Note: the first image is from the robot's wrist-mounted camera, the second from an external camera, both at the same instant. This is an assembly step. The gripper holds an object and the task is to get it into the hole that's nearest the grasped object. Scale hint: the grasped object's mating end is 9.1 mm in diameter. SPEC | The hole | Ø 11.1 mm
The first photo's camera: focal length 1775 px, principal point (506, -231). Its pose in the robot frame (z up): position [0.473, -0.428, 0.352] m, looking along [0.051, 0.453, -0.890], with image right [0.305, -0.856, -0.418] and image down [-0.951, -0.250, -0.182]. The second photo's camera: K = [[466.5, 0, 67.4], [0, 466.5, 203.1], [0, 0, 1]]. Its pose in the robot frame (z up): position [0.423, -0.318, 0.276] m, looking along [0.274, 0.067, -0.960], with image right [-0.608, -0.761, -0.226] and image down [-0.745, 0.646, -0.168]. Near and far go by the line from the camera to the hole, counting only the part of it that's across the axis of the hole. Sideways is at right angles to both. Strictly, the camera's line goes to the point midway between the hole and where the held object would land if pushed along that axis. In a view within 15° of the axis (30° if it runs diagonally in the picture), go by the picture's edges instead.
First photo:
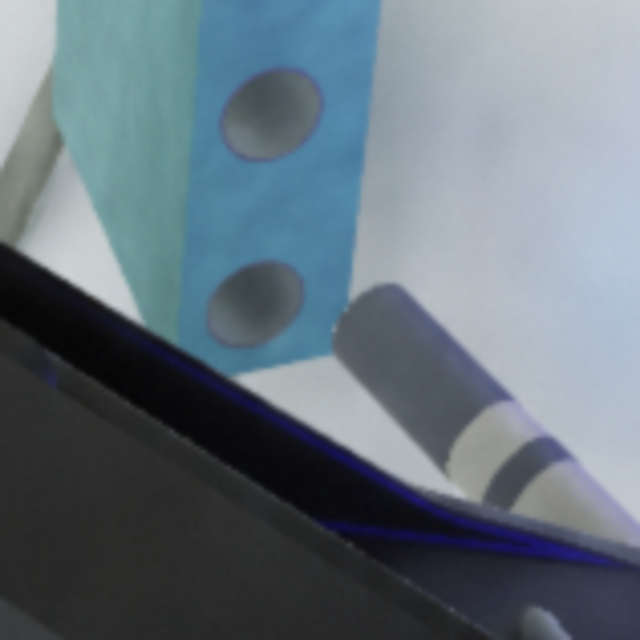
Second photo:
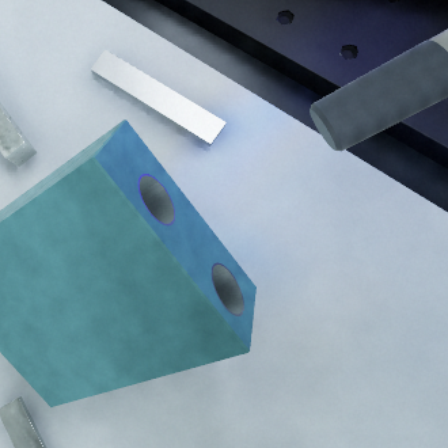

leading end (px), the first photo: (366, 319)
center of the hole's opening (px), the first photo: (272, 114)
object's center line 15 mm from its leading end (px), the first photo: (463, 419)
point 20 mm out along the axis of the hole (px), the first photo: (336, 215)
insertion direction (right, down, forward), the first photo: [-0.44, -0.35, 0.83]
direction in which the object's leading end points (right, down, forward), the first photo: [-0.64, -0.41, 0.65]
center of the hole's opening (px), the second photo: (157, 199)
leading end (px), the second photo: (322, 129)
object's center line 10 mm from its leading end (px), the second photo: (385, 96)
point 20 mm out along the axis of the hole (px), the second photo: (243, 150)
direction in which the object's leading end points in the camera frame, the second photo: [-0.81, 0.48, 0.35]
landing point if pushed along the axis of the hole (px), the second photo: (164, 214)
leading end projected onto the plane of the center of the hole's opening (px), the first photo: (257, 141)
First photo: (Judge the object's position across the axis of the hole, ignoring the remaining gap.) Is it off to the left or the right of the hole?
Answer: left
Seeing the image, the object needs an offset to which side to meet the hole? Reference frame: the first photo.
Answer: The right
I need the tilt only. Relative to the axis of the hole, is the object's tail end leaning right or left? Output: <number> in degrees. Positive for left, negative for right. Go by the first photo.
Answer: -10
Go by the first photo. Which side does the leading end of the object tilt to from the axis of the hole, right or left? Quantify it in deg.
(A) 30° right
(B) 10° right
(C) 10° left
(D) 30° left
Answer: C
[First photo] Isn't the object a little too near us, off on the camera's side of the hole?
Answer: No
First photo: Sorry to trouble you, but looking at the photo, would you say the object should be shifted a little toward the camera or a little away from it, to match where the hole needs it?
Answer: toward
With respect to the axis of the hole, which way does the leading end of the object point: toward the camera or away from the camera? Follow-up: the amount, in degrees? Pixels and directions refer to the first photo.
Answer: toward, 13°
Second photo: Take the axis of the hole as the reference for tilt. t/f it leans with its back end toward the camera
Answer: false
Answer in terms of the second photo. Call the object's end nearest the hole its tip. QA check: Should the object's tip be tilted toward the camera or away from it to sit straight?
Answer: The tip should be tilted 16° away from the camera.
